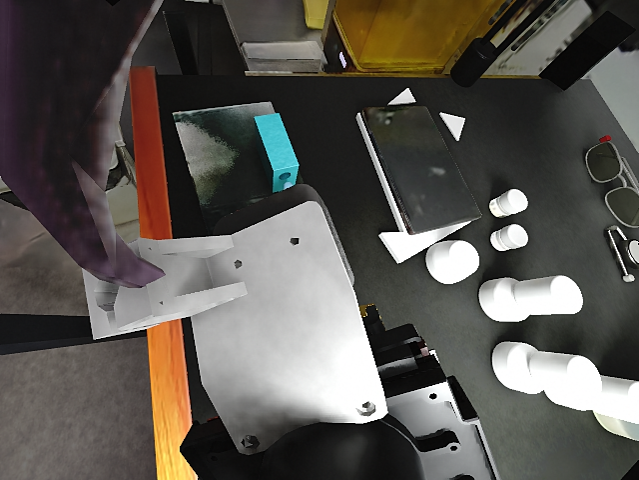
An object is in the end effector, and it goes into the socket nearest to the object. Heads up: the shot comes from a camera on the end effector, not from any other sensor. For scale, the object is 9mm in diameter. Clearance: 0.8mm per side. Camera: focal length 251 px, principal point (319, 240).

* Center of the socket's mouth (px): (284, 176)
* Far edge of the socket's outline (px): (285, 179)
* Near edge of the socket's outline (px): (283, 173)
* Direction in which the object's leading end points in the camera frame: [-0.35, -0.92, 0.19]
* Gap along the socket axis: 9.2 mm
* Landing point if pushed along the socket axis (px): (283, 174)
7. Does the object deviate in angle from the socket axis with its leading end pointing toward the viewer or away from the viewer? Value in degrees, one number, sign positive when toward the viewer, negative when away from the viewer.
2
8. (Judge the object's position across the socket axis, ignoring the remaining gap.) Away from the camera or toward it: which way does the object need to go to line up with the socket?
away
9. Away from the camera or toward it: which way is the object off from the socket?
toward
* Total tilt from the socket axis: 2°
